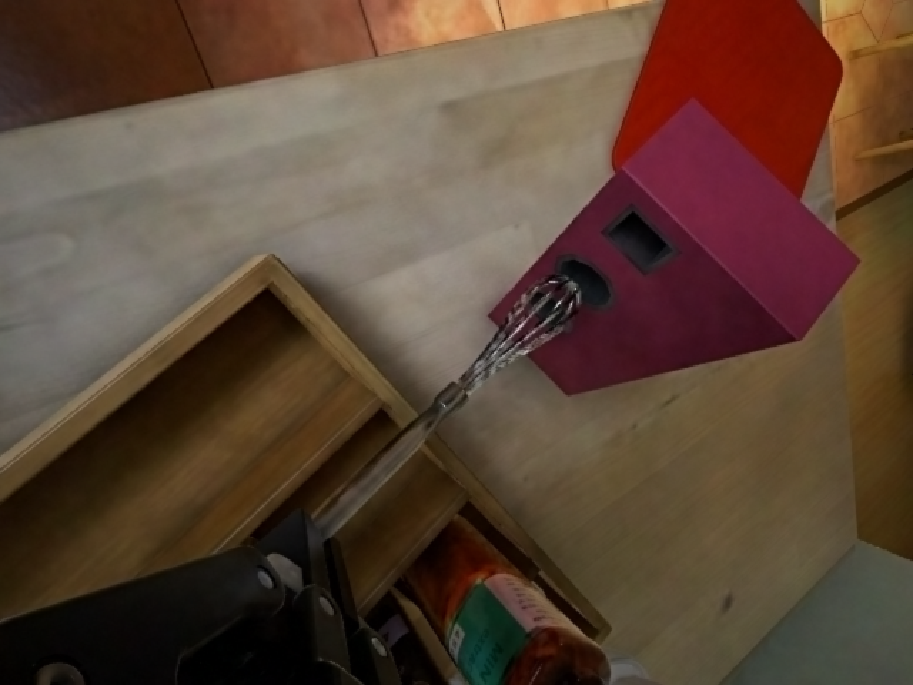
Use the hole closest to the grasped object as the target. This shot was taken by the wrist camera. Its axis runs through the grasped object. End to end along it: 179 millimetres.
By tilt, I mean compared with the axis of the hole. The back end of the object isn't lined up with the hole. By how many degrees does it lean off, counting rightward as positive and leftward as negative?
-2°

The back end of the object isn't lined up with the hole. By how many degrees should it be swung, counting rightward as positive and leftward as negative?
+2°

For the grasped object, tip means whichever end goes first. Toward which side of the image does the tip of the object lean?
Right

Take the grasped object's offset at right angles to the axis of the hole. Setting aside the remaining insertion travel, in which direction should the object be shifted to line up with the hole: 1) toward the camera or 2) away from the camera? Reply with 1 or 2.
2

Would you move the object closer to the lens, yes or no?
No

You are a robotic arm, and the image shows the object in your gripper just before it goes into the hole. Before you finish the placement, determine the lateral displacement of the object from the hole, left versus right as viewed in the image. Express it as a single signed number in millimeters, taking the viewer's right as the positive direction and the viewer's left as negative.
-2.9 mm

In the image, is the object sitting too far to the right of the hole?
No

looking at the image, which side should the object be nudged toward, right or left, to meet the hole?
right
